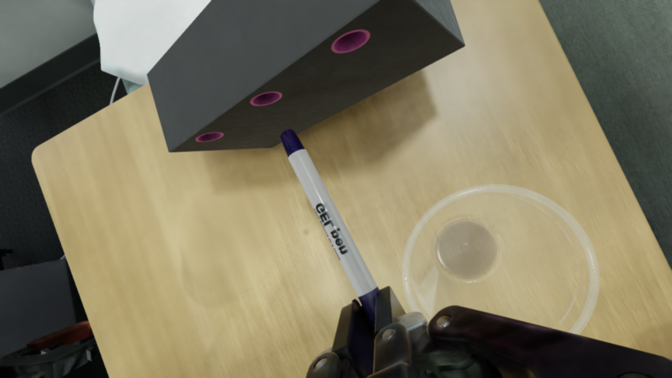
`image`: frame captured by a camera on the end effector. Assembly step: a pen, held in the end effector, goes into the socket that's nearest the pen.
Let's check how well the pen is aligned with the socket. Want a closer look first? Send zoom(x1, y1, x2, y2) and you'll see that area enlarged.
zoom(200, 60, 380, 240)
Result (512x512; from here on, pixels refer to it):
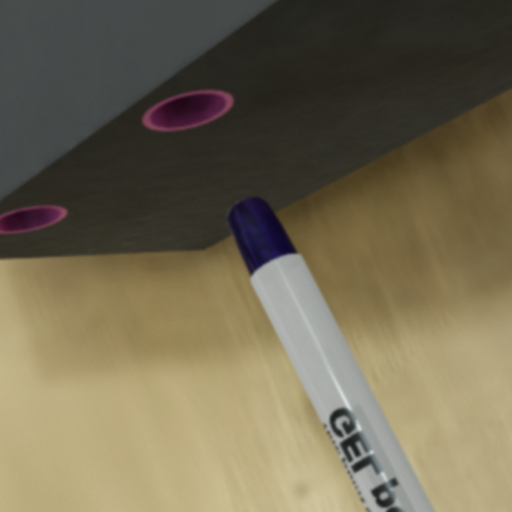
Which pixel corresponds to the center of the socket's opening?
[188, 111]
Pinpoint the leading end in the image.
[242, 203]
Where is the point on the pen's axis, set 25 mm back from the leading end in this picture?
[301, 319]
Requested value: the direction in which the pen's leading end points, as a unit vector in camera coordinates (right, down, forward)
[-0.45, -0.87, 0.19]
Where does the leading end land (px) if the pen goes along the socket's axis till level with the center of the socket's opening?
[214, 108]
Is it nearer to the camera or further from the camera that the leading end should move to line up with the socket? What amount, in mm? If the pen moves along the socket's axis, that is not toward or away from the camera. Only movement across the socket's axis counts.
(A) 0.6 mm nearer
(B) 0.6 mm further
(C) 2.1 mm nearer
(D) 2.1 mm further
C
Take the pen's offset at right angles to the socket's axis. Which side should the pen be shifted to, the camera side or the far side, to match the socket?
The camera side, 2.1 mm.
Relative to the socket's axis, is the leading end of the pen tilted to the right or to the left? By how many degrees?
Left, 9 degrees
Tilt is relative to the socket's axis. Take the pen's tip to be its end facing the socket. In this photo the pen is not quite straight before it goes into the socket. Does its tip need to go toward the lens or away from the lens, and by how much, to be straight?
Toward the lens, 10°
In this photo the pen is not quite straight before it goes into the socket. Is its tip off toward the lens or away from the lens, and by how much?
Away from the lens, 10°
